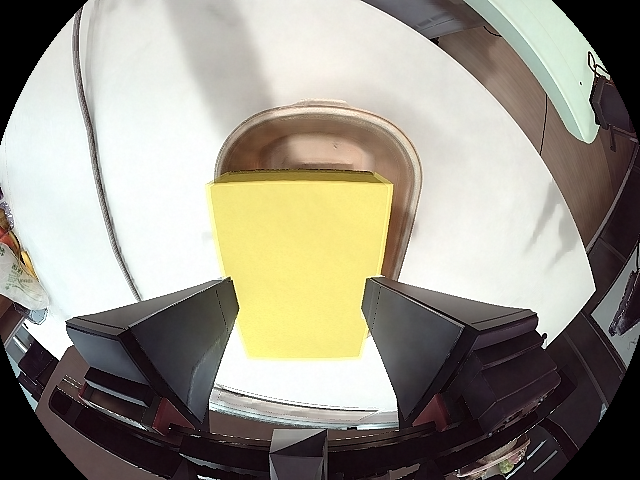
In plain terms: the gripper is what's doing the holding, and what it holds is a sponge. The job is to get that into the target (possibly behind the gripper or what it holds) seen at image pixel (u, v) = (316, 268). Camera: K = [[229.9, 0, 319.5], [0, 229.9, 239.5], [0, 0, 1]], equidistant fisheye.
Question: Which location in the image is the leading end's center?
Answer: (303, 260)

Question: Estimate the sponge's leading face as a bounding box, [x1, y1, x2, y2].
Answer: [231, 169, 373, 322]

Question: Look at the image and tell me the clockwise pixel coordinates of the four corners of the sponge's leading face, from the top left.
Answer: (231, 169), (373, 169), (354, 322), (255, 322)

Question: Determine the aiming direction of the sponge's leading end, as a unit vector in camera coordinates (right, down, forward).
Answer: [-0.04, -0.45, 0.89]

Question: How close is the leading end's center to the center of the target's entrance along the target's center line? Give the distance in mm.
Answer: 7.6 mm

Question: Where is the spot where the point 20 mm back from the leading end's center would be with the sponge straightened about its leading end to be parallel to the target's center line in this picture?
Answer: (302, 284)

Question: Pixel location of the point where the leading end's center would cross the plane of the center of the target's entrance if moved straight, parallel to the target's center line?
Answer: (303, 253)

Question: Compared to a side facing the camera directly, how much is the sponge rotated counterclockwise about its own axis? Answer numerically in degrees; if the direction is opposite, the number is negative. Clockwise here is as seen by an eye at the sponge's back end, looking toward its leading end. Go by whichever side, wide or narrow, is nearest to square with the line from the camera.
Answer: +3.2

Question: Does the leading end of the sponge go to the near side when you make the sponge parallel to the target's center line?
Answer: yes

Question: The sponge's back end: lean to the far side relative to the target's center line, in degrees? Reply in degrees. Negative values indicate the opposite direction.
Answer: -4.2

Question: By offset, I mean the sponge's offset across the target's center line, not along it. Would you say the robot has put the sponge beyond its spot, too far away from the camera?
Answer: No

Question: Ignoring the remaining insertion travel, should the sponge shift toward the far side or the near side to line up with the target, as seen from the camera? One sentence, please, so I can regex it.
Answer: It should shift toward the far side.

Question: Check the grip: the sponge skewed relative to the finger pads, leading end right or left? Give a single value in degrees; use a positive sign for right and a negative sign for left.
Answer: +1.2
